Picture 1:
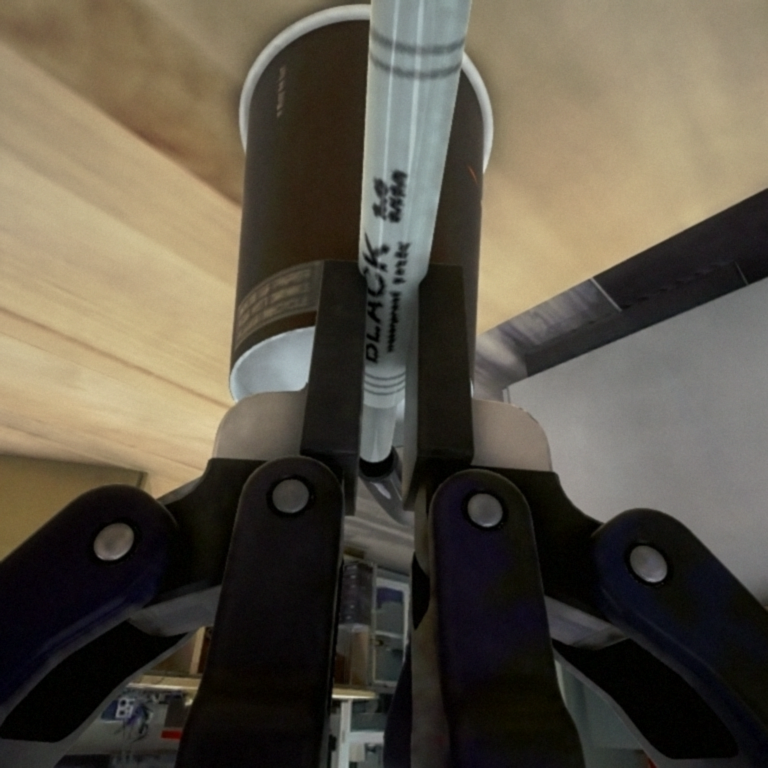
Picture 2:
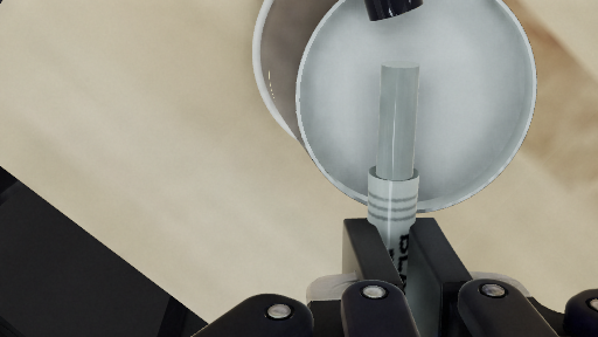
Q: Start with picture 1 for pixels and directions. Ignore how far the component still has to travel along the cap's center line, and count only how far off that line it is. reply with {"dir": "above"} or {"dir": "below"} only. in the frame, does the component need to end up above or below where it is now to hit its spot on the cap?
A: {"dir": "above"}

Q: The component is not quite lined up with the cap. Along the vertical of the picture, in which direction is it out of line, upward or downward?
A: Downward

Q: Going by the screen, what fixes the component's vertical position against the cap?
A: Bring it higher

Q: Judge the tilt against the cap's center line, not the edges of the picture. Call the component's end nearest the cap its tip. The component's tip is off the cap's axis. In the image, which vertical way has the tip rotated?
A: Down

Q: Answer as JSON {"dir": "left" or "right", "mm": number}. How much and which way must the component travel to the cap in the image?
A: {"dir": "left", "mm": 2.6}

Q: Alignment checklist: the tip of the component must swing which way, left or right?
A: right

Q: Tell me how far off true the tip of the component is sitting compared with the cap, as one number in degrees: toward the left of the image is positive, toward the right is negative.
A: 19°

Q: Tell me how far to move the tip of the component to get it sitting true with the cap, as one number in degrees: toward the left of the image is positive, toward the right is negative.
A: -19°
